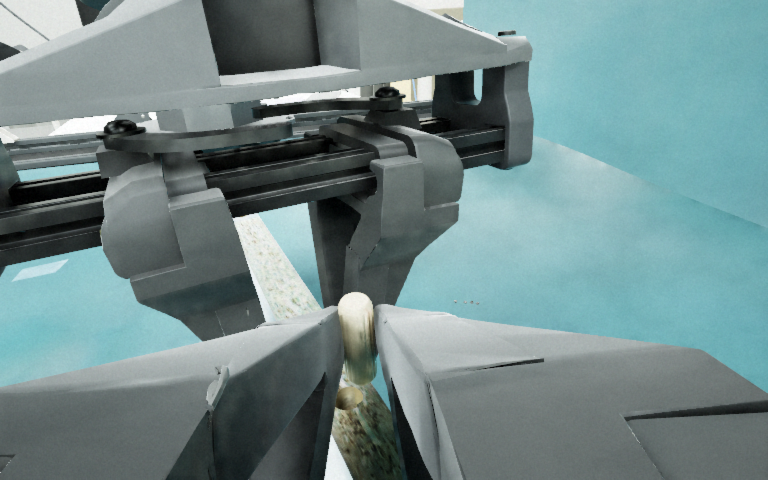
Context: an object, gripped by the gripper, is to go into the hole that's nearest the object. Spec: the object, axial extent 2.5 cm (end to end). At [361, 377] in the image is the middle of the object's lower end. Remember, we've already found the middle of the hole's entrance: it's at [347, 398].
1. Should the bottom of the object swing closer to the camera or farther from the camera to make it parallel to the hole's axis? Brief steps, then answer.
If it were straight, the object would be seen about 49° from end-on
It's seen about 43° from end-on
Its back end leans 49 - 43 = 6° closer to the camera, so its bottom points farther from the camera
So: closer
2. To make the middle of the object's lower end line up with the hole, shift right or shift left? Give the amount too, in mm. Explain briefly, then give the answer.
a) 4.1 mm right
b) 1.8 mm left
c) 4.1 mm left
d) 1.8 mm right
Bottom at [361, 377], hole at [347, 398]
Gap along the axis ≈ 7.0 mm
Pushed straight in, it lands at [363, 398]
Its miss has a component of 15.8 px right
Scale that way ≈ 3.9 px/mm
Offset = 15.8 / 3.9 = 4.1 mm
So: c
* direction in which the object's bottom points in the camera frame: [0.04, 0.85, 0.52]
